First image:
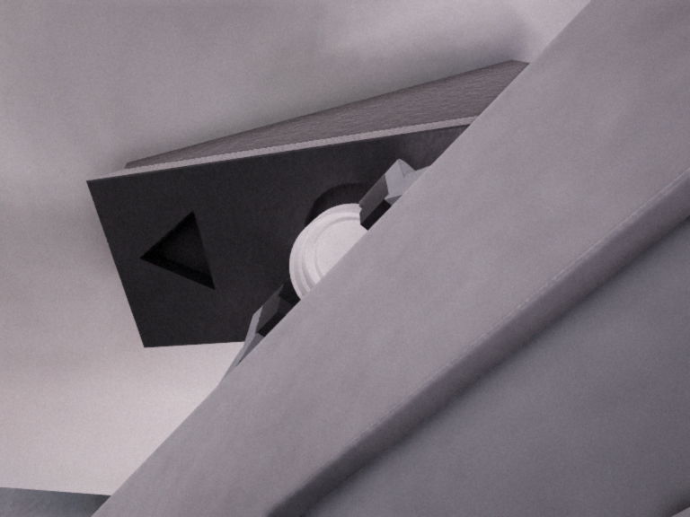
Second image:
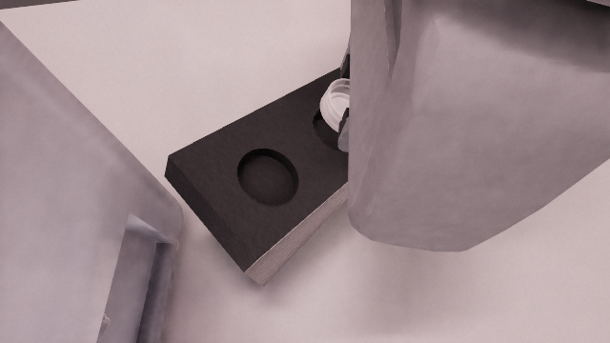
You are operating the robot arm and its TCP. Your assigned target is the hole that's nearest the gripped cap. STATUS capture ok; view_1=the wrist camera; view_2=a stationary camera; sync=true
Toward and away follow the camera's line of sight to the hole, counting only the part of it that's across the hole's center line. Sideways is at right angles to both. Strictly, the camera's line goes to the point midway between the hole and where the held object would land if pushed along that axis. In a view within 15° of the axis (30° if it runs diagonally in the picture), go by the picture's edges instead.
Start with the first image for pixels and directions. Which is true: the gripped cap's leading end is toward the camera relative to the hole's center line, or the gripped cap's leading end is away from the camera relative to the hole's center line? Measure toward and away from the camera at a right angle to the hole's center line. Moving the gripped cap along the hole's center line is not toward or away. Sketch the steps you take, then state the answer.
The first image: leading end at [355, 256], hole at [355, 235]
The second image: leading end at [343, 114], hole at [337, 128]
Let g be the gap along the axis, d the offset away from the first image's camera, and s the offset to the right in the first image
s ≈ 2.3 mm
In the first image it looks 5.6 mm out along the axis: 0.34 g + 0.94 d - 0.02 s = 5.6
In the second image it looks 8.7 mm out along the axis: 0.72 g + 0.45 d - 0.52 s = 8.7
Solving: g = 12.9 mm, d = 1.3 mm
Final answer: away

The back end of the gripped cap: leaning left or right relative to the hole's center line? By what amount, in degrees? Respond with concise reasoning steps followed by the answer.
Leading end at [355, 256]
10 mm back along its center line: [349, 269]
If it were straight, that would be at [350, 270]
The difference has a component of 0.5 px left
At about 3.79 px/mm, that's 0.5 / 3.79 = 0.1 mm
Its back end leans asin(0.1 / 10) = 1° that way, so its leading end points right
Final answer: left, 1°

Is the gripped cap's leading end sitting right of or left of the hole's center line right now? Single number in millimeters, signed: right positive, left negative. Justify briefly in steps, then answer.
Leading end at [355, 256], hole at [355, 235]
Gap along the axis ≈ 12.7 mm
Pushed straight in, it lands at [361, 242]
Its miss has a component of 7.5 px right
Scale that way ≈ 3.24 px/mm
Offset = 7.5 / 3.24 = 2.3 mm
Final answer: +2.3

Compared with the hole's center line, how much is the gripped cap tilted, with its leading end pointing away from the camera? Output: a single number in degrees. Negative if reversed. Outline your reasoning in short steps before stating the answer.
Leading end at [355, 256]
10 mm back along its center line: [349, 269]
If it were straight, that would be at [350, 270]
The difference has a component of 0.5 px toward the camera
At about 3.46 px/mm, that's 0.5 / 3.46 = 0.1 mm
Its back end leans asin(0.1 / 10) = 1° that way, so its leading end points away from the camera
Final answer: +1

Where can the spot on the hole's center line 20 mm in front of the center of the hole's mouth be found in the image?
[345, 258]

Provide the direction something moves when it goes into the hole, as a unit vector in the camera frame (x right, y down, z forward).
[0.16, -0.36, 0.92]

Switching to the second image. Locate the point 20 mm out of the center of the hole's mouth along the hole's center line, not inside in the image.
[354, 108]

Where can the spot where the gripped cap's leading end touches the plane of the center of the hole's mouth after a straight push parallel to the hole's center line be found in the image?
[333, 126]
